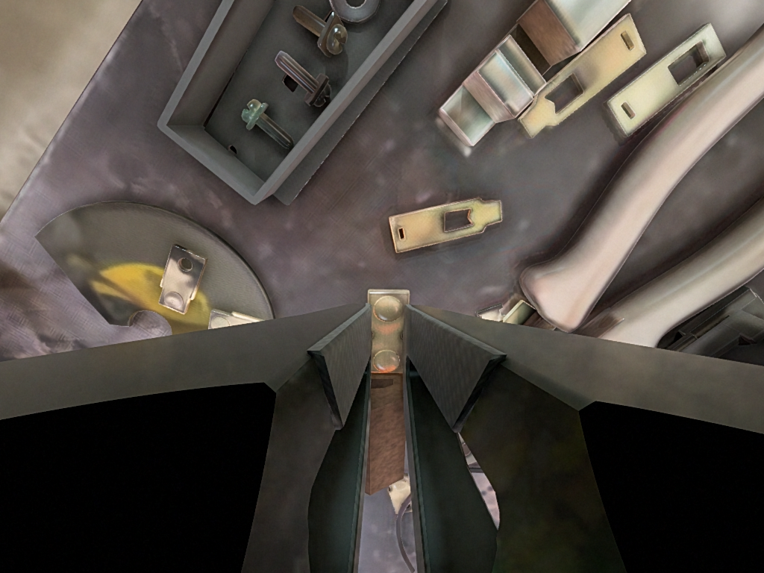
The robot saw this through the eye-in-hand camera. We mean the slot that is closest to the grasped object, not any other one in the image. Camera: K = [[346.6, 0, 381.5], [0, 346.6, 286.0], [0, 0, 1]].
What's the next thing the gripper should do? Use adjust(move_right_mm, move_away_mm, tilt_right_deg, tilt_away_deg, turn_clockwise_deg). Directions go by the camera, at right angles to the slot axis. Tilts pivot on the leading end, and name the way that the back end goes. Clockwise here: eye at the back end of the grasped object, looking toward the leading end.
adjust(-3.8, -3.4, -1, 5, 0)
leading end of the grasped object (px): (386, 372)
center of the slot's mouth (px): (371, 383)
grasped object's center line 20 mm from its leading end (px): (388, 304)
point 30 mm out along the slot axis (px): (371, 269)
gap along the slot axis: 0.9 mm
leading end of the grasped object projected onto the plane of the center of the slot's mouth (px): (386, 375)
